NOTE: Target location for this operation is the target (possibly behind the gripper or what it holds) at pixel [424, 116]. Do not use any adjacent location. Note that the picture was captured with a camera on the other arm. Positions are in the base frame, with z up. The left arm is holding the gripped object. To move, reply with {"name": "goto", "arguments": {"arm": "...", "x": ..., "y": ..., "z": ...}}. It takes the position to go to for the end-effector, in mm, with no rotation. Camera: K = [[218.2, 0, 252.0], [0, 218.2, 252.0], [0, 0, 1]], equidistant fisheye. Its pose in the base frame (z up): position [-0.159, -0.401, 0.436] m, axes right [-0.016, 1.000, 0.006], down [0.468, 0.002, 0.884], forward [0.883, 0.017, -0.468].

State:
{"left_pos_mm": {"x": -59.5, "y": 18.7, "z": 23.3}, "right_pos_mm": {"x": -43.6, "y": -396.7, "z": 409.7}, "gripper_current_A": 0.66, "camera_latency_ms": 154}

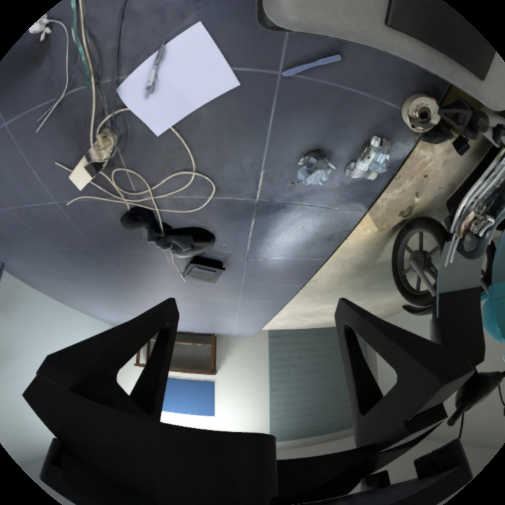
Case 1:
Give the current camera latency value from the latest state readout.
154 ms
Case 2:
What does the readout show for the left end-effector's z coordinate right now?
23.3 mm
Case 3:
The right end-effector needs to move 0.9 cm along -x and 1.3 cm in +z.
{"name": "goto", "arguments": {"arm": "right", "x": -52.6, "y": -396.7, "z": 422.7}}
